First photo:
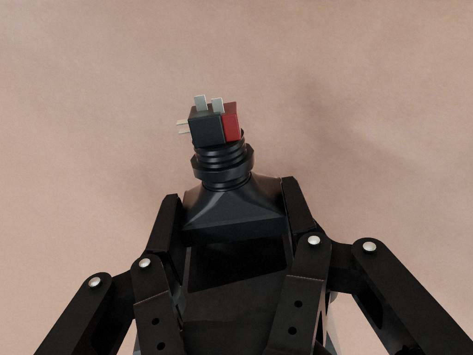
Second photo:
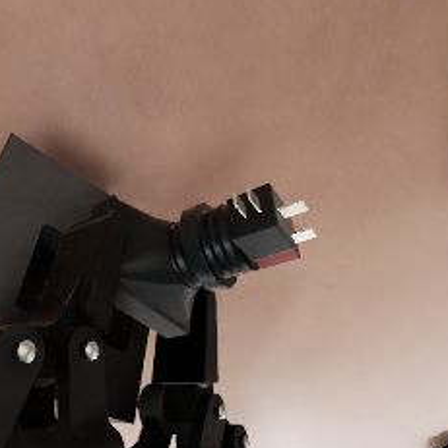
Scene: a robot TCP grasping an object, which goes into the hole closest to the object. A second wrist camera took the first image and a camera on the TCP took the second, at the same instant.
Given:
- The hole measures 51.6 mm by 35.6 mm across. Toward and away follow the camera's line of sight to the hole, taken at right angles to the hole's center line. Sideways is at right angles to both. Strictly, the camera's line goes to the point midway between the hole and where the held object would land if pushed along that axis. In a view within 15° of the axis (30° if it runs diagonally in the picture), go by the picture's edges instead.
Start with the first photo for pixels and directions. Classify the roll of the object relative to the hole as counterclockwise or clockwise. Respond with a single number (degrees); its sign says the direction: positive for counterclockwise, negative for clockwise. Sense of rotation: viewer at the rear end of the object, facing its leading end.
1

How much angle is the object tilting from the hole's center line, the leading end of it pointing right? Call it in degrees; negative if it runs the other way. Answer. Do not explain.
-13

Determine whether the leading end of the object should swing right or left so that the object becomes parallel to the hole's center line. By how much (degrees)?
right, 13 degrees

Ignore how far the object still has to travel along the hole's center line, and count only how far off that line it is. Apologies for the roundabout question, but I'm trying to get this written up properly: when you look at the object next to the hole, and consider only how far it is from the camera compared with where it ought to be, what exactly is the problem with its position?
It's too far from the camera

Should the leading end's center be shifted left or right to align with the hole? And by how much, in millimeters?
left, 8.6 mm

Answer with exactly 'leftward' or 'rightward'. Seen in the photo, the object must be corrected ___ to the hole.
leftward

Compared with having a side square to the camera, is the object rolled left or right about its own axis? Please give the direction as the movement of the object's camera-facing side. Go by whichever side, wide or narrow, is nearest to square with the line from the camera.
left

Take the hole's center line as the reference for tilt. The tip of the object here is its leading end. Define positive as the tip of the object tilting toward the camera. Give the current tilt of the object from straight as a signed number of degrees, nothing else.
4

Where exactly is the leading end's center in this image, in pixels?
(235, 219)

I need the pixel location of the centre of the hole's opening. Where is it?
(234, 253)

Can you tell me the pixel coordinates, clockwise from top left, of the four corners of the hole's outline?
(192, 239), (278, 215), (287, 268), (187, 294)

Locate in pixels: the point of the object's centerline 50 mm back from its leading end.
(215, 127)

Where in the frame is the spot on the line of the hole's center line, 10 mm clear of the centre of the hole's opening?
(227, 240)

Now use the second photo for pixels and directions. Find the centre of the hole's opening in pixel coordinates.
(86, 288)

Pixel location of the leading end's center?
(129, 273)

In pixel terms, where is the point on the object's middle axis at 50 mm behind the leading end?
(258, 229)

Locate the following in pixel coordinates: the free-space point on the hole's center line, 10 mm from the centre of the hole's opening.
(100, 283)

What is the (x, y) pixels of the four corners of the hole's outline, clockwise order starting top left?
(43, 222), (141, 275), (127, 353), (14, 306)

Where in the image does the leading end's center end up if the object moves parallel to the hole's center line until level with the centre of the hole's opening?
(102, 283)

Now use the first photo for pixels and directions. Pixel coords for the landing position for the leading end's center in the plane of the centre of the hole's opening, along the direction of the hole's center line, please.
(247, 241)
